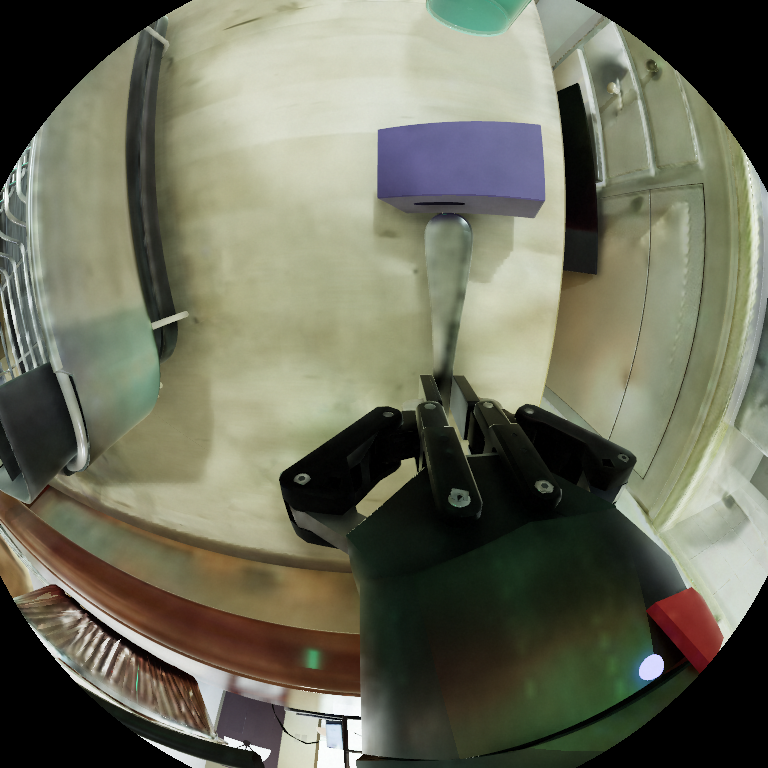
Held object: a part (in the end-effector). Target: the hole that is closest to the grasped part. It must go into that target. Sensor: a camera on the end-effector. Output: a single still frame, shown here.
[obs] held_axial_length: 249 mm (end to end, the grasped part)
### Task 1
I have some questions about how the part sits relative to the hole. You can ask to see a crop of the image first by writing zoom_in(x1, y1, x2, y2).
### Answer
zoom_in(350, 190, 610, 450)
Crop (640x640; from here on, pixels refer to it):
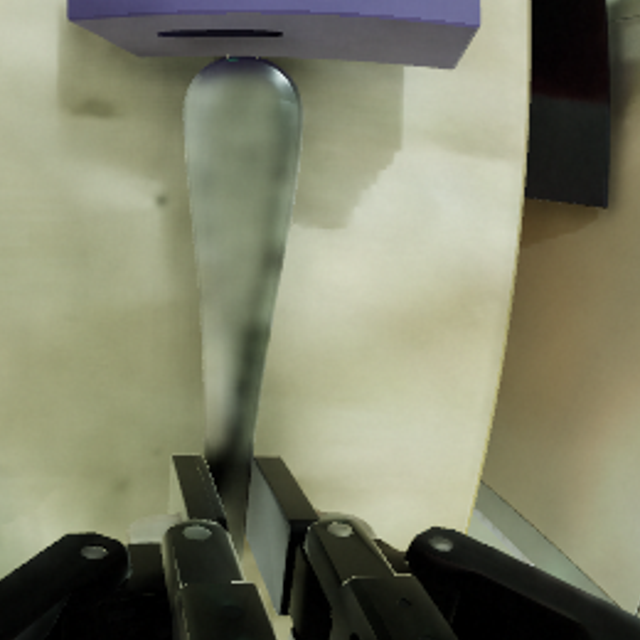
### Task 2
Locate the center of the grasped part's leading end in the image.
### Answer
[243, 56]
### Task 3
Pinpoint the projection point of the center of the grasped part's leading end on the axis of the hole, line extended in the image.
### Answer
[219, 51]
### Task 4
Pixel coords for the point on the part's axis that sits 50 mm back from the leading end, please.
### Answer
[238, 289]
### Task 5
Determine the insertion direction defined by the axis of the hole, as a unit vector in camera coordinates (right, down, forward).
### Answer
[0.00, -0.92, -0.38]
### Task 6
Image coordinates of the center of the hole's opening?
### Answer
[219, 33]
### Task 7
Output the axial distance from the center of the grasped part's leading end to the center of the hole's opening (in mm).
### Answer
3.9 mm
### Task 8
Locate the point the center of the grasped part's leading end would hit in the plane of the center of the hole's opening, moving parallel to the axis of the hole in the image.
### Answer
[243, 38]
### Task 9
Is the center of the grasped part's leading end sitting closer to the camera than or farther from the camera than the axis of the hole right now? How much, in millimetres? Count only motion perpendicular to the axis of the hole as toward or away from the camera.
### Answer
Can't tell exactly from this view: somewhere between 2.0 mm closer and 9.0 mm farther. A closer look or another angle would help.
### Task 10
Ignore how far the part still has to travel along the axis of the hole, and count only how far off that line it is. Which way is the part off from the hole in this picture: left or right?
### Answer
right
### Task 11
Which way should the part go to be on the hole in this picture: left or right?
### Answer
left
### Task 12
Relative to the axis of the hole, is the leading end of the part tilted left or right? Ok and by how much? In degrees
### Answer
0°
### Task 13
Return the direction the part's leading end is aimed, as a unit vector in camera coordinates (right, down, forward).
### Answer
[-0.01, -0.91, -0.41]
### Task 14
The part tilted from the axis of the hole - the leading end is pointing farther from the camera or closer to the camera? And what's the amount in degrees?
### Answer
Closer, 2°
